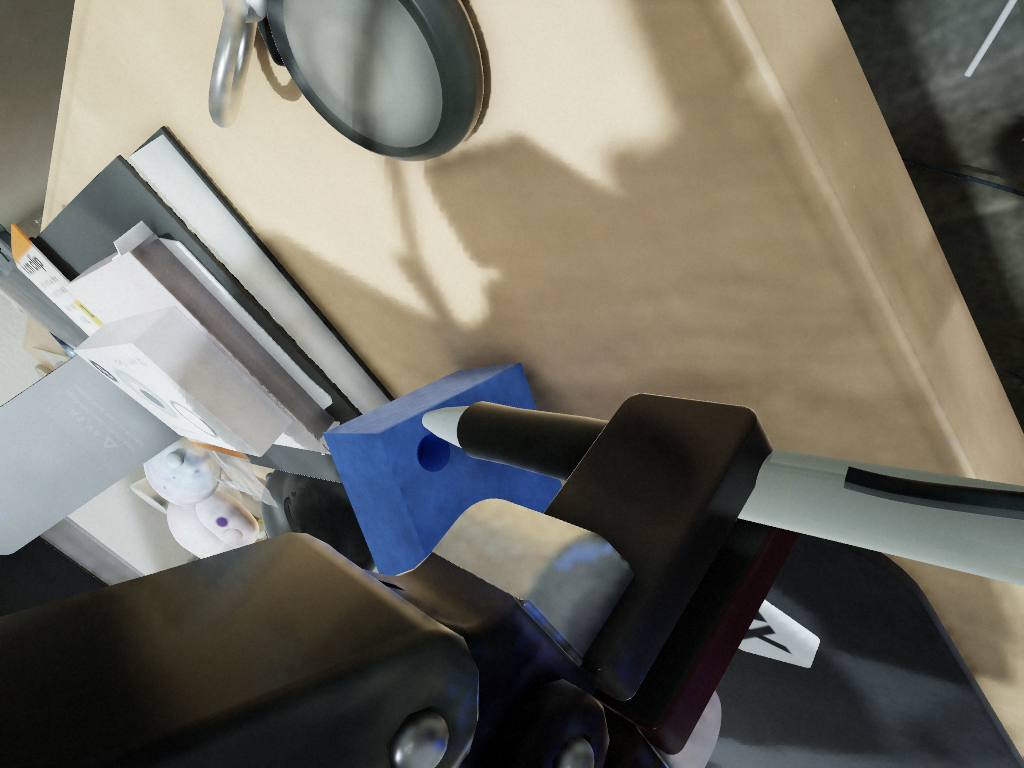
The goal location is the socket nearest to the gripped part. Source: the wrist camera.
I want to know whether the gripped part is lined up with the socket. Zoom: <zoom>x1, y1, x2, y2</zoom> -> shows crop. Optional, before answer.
<zoom>360, 310, 520, 470</zoom>
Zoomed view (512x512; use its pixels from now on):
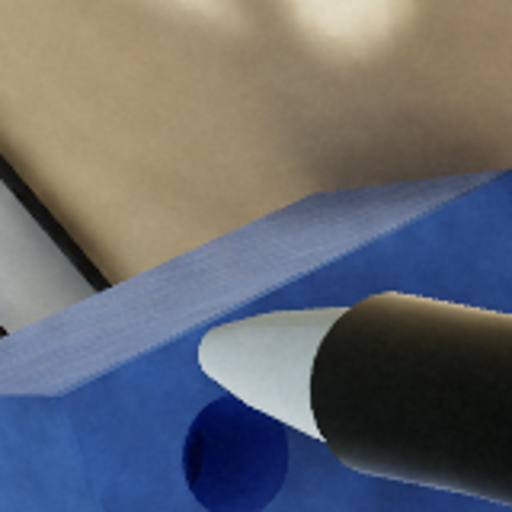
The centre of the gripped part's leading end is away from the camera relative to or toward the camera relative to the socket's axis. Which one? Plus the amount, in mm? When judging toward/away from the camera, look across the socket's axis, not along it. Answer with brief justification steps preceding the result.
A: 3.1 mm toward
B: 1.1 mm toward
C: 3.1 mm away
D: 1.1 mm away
Leading end at (220, 352), socket at (236, 456)
Gap along the axis ≈ 2.5 mm
Pushed straight in, it lands at (201, 352)
Its miss has a component of 37.9 px toward the camera
Scale that way ≈ 12.31 px/mm
Offset = 37.9 / 12.31 = 3.1 mm
So: A
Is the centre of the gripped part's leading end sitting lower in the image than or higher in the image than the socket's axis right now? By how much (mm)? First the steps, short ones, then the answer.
Leading end at (220, 352), socket at (236, 456)
Gap along the axis ≈ 2.5 mm
Pushed straight in, it lands at (201, 352)
Its miss has a component of 103.3 px up in the image
Scale that way ≈ 14.46 px/mm
Offset = 103.3 / 14.46 = 7.1 mm
So: higher, 7.1 mm
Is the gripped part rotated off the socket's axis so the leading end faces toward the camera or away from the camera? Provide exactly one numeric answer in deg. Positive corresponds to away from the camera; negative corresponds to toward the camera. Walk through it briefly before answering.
Leading end at (220, 352)
20 mm back along its center line: (406, 387)
If it were straight, that would be at (396, 347)
The difference has a component of 11.6 px away from the camera
At about 13.12 px/mm, that's 11.6 / 13.12 = 0.9 mm
Its rear end leans asin(0.9 / 20) = 3° that way, so its leading end points toward the camera
So: -3
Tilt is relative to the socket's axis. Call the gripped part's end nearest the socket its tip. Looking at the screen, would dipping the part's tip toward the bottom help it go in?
Yes
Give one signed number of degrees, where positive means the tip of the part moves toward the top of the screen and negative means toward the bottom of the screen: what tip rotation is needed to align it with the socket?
-7
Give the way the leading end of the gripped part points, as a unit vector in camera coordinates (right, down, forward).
[-0.66, -0.07, 0.75]
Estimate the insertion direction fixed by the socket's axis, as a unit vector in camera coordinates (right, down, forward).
[-0.63, 0.06, 0.77]
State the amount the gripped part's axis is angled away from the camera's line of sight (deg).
35 degrees
